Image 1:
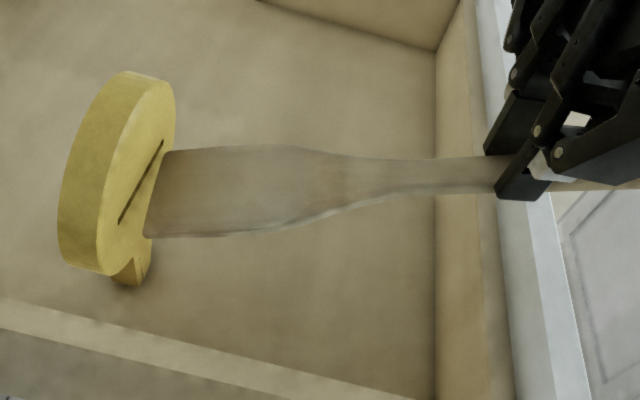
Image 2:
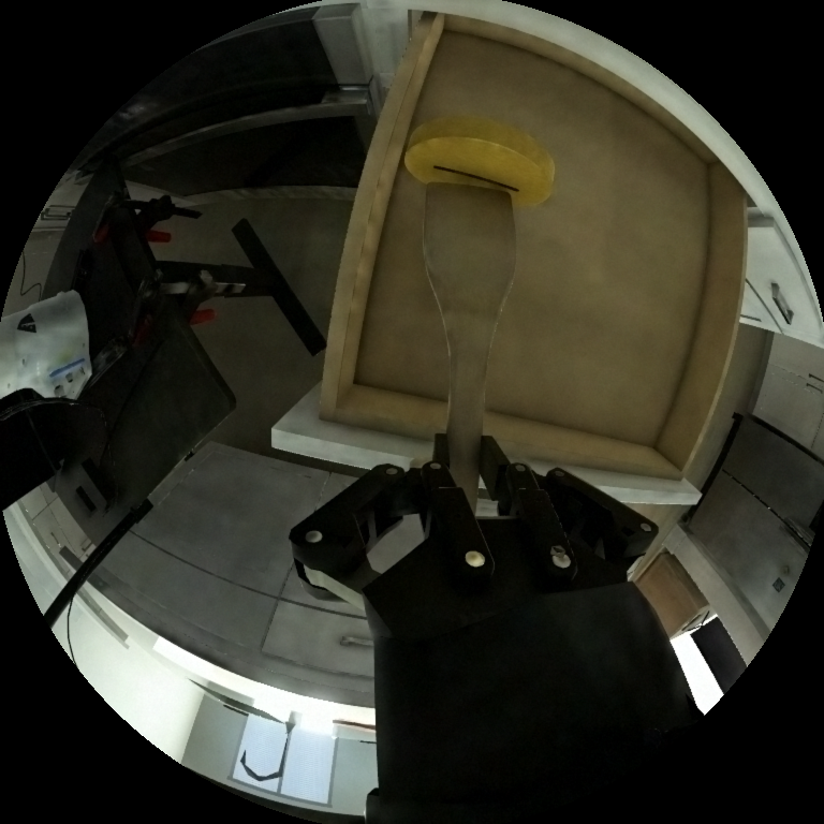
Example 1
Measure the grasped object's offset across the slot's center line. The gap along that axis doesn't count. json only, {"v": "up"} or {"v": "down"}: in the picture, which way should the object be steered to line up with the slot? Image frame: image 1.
{"v": "up"}
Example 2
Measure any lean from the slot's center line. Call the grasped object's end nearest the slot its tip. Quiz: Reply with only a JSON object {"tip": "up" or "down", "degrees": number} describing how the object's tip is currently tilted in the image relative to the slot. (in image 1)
{"tip": "down", "degrees": 18}
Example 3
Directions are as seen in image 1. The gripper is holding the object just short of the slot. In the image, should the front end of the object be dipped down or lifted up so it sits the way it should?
up
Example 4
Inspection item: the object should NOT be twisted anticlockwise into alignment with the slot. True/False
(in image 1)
True
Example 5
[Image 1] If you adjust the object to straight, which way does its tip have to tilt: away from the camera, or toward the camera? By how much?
Toward the camera, 8 degrees
